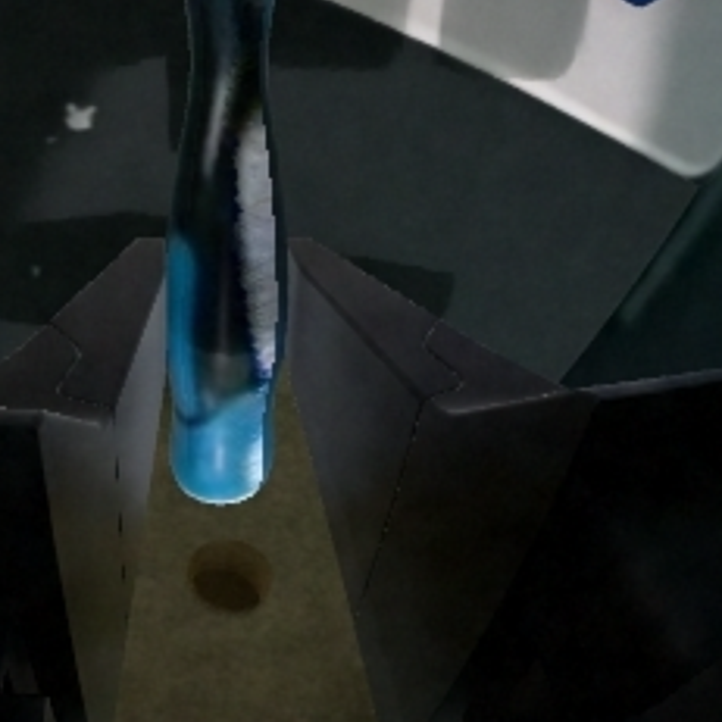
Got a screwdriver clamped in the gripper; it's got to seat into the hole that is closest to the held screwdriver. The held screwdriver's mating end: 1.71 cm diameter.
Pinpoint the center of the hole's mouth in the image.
(230, 574)
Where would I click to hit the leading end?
(220, 482)
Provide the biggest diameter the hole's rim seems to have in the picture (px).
88 px
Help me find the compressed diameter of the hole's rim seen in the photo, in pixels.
72 px
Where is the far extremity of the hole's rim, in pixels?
(240, 540)
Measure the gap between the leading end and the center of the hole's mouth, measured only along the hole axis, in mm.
30.7 mm
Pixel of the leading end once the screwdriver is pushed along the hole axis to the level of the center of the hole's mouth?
(196, 571)
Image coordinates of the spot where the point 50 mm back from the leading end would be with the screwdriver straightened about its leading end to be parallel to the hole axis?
(279, 240)
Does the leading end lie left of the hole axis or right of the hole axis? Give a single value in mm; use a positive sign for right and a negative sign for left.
-6.7
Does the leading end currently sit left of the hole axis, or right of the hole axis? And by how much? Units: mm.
Left, 6.7 mm
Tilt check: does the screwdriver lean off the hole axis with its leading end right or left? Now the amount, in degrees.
Right, 10°
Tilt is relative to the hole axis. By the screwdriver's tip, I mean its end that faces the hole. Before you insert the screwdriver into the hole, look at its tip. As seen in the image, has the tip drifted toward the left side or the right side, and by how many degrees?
The right side, 10 degrees
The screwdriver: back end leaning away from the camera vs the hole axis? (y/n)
Yes
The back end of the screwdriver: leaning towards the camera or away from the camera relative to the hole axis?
Away
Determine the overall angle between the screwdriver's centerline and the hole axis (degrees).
15°
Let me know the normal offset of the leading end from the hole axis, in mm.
6.9 mm
